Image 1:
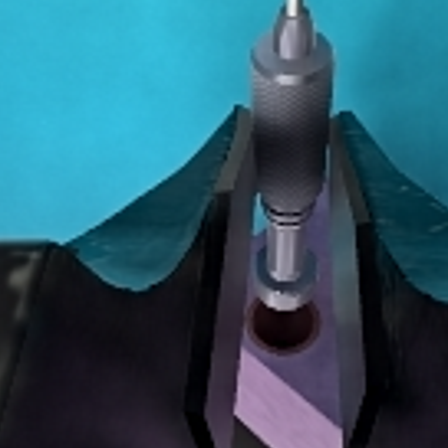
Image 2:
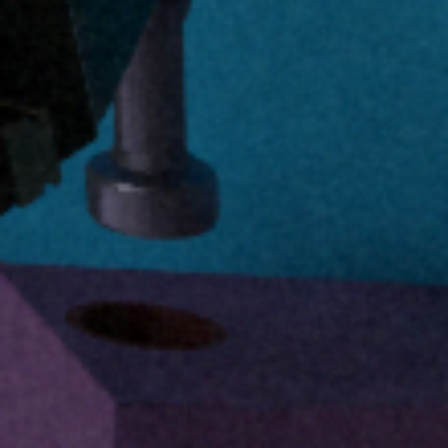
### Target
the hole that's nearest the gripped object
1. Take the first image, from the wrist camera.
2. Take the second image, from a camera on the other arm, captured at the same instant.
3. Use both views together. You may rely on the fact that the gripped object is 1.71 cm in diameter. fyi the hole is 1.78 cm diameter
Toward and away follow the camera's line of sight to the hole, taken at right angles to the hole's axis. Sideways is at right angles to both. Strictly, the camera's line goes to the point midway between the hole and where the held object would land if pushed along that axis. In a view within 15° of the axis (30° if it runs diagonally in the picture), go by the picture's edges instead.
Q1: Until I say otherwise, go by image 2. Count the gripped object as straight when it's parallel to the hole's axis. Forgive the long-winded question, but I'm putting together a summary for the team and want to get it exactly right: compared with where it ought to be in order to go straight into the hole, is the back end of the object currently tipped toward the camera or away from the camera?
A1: Toward
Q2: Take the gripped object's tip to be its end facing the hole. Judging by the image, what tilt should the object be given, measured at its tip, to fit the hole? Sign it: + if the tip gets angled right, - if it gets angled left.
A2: -5°
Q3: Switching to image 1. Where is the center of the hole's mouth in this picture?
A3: [282, 320]
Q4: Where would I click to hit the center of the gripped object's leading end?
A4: [285, 282]
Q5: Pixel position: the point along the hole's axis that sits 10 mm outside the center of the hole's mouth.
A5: [284, 298]
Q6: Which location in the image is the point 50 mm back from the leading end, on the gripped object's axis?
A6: [289, 164]
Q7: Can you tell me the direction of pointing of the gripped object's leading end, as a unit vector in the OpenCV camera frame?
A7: [-0.02, 0.73, 0.68]
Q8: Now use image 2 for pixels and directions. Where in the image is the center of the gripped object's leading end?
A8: [154, 218]
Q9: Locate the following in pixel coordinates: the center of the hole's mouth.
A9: [147, 325]
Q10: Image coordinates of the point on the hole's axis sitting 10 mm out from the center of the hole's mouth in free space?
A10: [152, 264]
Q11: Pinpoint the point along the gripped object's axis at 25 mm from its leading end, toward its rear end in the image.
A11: [147, 59]
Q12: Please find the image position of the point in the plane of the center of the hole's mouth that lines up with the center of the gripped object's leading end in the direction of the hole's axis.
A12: [146, 326]
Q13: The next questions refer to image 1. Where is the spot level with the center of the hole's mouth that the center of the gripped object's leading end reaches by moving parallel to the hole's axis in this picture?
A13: [283, 321]
